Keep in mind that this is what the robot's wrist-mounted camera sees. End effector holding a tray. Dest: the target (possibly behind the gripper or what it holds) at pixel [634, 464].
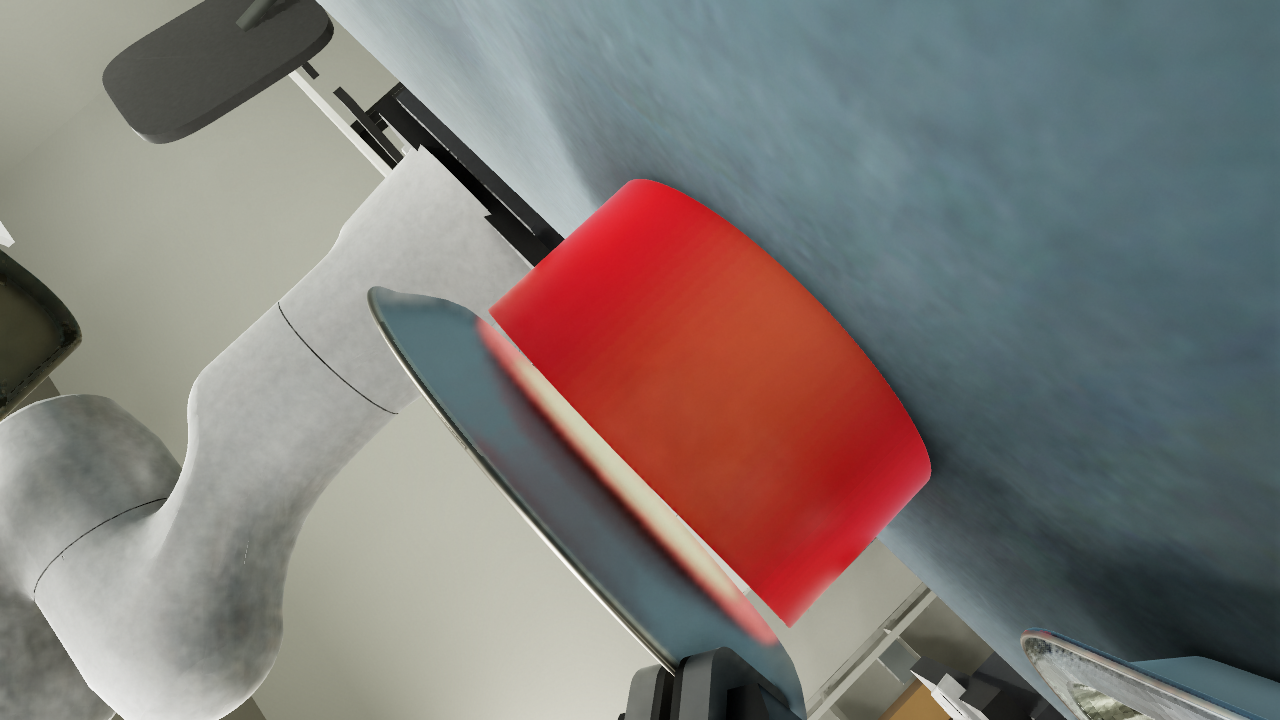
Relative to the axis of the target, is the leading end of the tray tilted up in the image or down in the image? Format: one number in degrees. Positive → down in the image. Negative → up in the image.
1.0

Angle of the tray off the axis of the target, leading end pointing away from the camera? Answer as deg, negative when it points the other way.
-0.9

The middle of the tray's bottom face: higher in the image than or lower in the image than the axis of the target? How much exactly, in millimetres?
Lower, 1 mm

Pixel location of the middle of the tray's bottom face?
(628, 476)

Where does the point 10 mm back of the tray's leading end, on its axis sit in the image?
(597, 505)

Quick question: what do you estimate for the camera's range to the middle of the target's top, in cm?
18.9 cm

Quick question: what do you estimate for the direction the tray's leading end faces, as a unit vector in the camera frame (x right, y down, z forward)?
[0.73, -0.68, 0.06]

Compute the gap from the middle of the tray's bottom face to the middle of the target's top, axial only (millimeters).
3 mm

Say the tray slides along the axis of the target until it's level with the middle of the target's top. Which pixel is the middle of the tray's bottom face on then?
(637, 468)

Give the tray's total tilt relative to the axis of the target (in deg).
1.3 degrees
